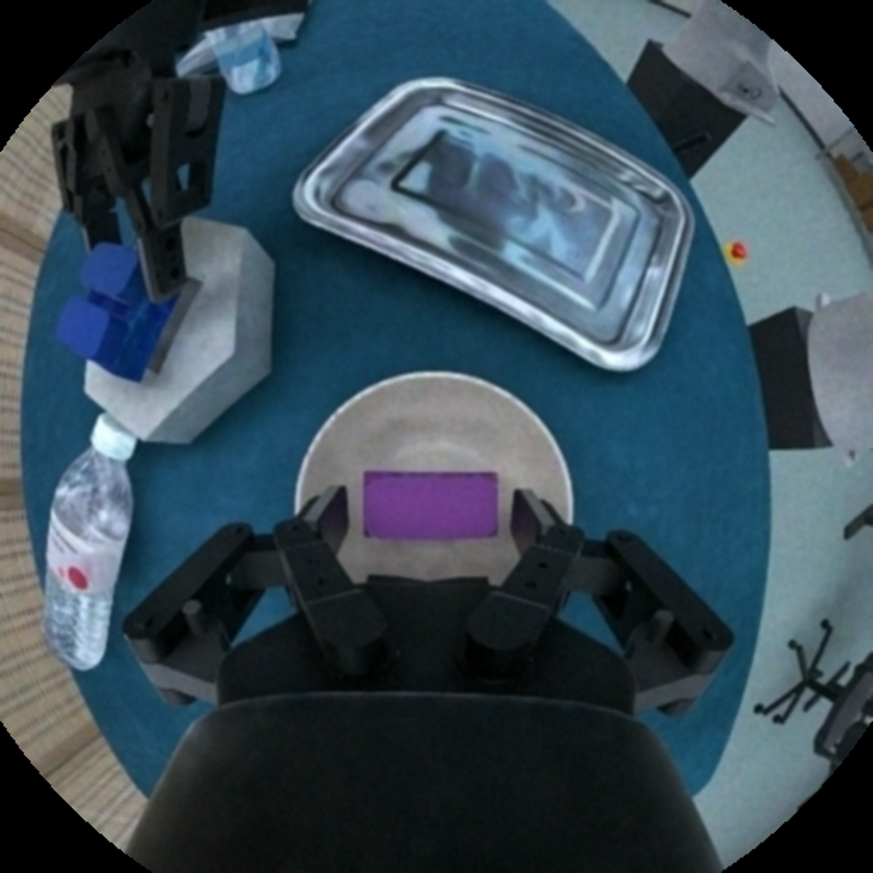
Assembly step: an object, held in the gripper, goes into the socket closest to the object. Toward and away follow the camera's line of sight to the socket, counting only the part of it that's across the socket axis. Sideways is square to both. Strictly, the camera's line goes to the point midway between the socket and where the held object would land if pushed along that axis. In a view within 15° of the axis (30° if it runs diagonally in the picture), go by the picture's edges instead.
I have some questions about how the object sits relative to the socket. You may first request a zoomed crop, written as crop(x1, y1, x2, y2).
crop(20, 180, 290, 450)
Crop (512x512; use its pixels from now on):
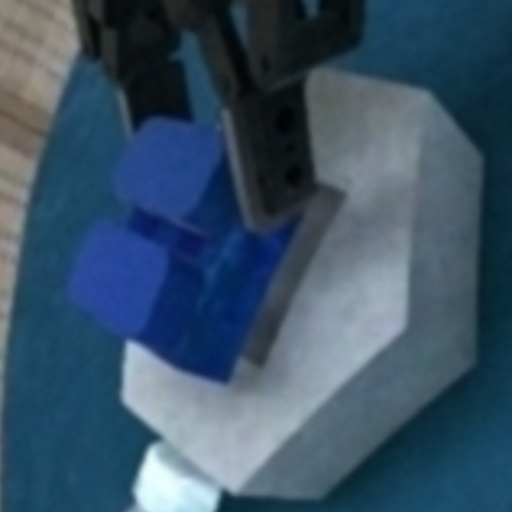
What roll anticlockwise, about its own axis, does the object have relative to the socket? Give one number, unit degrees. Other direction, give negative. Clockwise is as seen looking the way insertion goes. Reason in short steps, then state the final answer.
Across its leading end, its midline runs from (178, 355) to (264, 169)
Matched to the socket, that would run from (177, 354) to (266, 169)
So it's rolled about 2° anticlockwise
Final answer: 2
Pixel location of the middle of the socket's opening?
(245, 250)
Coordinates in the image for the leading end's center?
(218, 260)
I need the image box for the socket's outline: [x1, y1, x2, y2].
[159, 142, 356, 382]
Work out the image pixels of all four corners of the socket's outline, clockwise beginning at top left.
(245, 142), (356, 178), (257, 382), (159, 317)
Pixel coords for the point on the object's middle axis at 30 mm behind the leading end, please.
(151, 226)
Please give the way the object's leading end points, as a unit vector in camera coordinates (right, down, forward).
[-0.01, 0.07, 1.00]
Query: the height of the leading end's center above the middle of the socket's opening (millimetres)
8.6 mm
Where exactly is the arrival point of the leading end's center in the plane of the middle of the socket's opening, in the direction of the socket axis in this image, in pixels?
(235, 268)
